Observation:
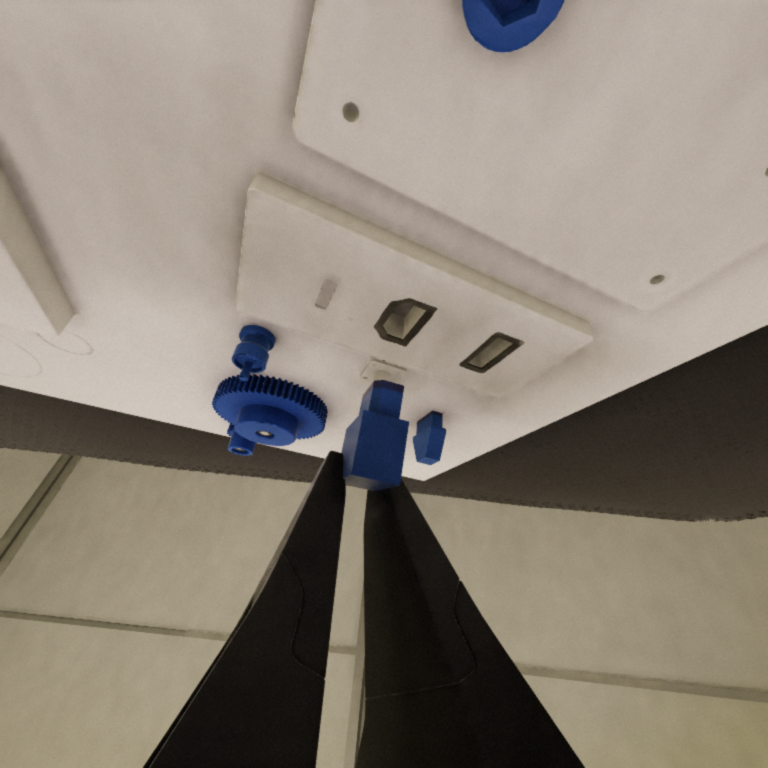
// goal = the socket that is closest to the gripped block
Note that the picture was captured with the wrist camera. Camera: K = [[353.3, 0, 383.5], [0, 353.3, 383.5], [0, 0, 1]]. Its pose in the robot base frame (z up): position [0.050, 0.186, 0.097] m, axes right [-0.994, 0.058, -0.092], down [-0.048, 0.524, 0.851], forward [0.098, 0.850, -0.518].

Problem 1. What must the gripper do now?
Tilt the gripped block's rear end 4° right and 8° towards the camera, pivoting on its leading end. Shift the gripped block 4.2 mm right and 6.3 mm away from the camera. Then slide it straight in.

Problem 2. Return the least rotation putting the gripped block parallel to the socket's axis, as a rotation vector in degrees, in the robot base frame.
[7, -5, 0]

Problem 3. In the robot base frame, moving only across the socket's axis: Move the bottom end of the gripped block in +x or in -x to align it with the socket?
-x

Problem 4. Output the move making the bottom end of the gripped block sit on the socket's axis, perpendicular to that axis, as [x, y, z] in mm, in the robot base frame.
[-3.6, 6.7, 0.0]

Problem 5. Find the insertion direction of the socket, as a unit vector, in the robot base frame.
[0.00, 0.00, -1.00]
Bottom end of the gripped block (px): (381, 391)
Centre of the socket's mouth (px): (401, 322)
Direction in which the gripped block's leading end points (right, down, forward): [0.17, -0.90, 0.40]
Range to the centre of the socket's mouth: 12.5 cm

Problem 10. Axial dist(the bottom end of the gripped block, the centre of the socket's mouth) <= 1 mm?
No
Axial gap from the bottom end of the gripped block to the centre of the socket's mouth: 32.1 mm
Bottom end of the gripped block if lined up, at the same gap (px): (394, 403)
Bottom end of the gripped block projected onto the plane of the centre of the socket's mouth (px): (390, 308)
